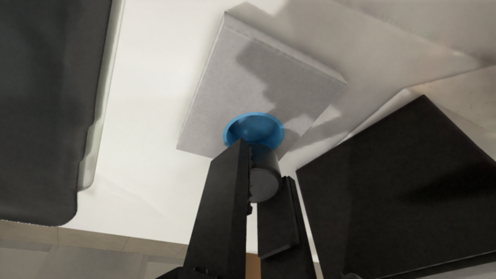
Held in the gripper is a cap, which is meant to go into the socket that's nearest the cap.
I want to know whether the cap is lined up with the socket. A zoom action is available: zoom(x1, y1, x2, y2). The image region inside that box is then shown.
zoom(170, 100, 320, 250)
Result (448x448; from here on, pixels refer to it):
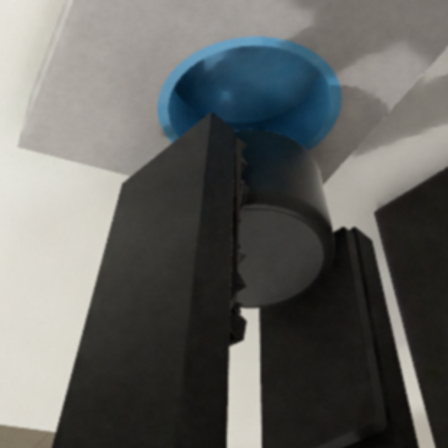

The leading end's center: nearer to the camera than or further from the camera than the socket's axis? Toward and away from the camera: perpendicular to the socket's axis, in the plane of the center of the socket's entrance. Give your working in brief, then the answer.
Leading end at (249, 186), socket at (249, 109)
Gap along the axis ≈ 7.2 mm
Pushed straight in, it lands at (247, 163)
Its miss has a component of 53.1 px further from the camera
Scale that way ≈ 2.91 px/mm
Offset = 53.1 / 2.91 = 18.2 mm
Final answer: further

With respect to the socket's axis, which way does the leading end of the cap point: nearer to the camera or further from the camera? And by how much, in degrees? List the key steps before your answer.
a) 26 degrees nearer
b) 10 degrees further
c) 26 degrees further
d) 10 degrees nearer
If it were straight, the cap would be seen about 51° from end-on
It's seen about 41° from end-on
Its tail end leans 51 - 41 = 10° nearer to the camera, so its leading end points further from the camera
Final answer: b
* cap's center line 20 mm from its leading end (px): (254, 248)
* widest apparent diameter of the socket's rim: 164 px
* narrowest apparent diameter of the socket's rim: 117 px
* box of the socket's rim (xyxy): [168, 45, 331, 163]
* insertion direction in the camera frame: [-0.06, -0.71, 0.71]
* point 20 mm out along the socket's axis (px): (257, 178)
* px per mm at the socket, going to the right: 4.5
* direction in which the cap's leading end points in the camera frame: [-0.03, -0.57, 0.82]
